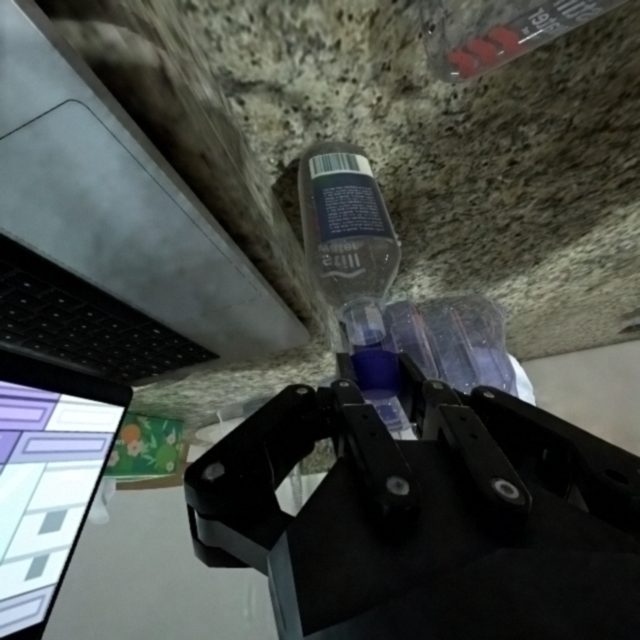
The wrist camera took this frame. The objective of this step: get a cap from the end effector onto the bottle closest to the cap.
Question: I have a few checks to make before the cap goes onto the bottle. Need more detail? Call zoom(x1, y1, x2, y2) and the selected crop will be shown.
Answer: zoom(310, 270, 440, 400)
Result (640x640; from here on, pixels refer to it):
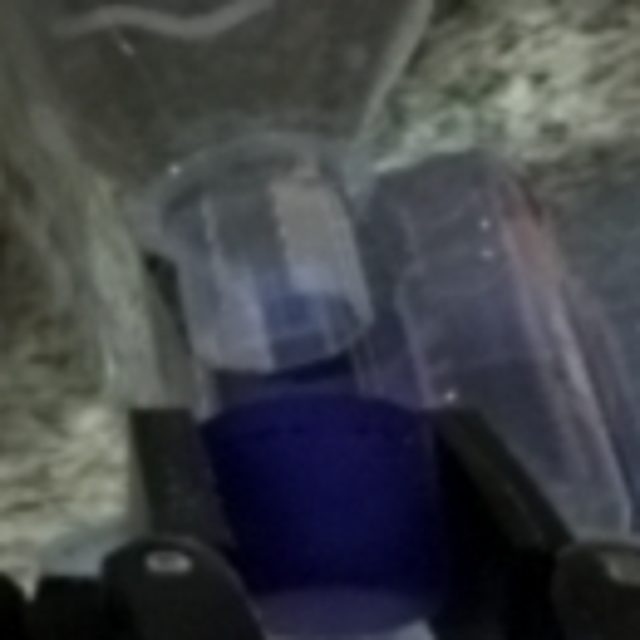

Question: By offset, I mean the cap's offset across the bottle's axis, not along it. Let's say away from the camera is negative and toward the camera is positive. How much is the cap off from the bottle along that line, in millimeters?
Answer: +5 mm

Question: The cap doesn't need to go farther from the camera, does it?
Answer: Yes, it does.

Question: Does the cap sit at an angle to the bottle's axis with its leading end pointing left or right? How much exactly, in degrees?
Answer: Right, 6.4°

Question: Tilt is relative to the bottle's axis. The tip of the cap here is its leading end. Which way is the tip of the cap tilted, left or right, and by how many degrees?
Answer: Right, 6.4 degrees

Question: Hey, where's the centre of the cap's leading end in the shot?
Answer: [305, 442]

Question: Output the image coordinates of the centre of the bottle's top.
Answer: [282, 332]

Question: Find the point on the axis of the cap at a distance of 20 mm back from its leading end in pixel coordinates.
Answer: [321, 610]

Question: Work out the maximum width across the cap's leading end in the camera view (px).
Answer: 250 px

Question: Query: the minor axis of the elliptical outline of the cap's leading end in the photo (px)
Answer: 92 px

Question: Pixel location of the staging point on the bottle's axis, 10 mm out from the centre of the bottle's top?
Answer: [297, 403]

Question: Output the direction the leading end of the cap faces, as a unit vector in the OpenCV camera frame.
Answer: [0.00, -0.86, 0.50]

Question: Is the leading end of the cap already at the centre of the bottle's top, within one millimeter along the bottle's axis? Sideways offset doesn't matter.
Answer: No

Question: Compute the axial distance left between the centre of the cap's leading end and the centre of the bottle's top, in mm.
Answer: 17 mm

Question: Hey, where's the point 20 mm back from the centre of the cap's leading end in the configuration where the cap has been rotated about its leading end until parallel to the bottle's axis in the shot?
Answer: [342, 609]

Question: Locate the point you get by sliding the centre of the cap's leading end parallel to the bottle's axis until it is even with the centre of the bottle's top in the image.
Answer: [278, 316]

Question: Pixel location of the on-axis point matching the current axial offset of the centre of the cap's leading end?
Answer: [309, 456]
